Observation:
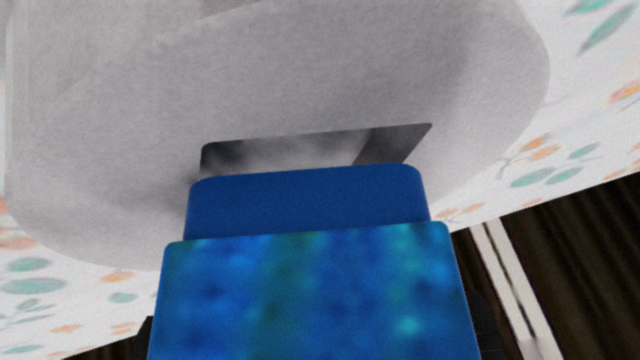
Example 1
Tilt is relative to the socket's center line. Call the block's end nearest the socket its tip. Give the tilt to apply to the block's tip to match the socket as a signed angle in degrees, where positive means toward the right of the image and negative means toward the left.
-11°
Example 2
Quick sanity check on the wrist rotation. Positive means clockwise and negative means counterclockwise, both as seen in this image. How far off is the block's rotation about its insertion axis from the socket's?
-17°
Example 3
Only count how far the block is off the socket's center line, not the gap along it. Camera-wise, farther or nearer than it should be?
Farther
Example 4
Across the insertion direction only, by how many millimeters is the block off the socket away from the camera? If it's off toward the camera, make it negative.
+1.3 mm
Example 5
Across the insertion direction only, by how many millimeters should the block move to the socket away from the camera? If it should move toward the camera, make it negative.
-1.3 mm
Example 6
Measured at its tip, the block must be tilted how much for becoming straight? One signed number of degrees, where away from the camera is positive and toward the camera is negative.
-12°
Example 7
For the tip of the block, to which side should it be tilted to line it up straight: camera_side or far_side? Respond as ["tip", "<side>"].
["tip", "camera_side"]
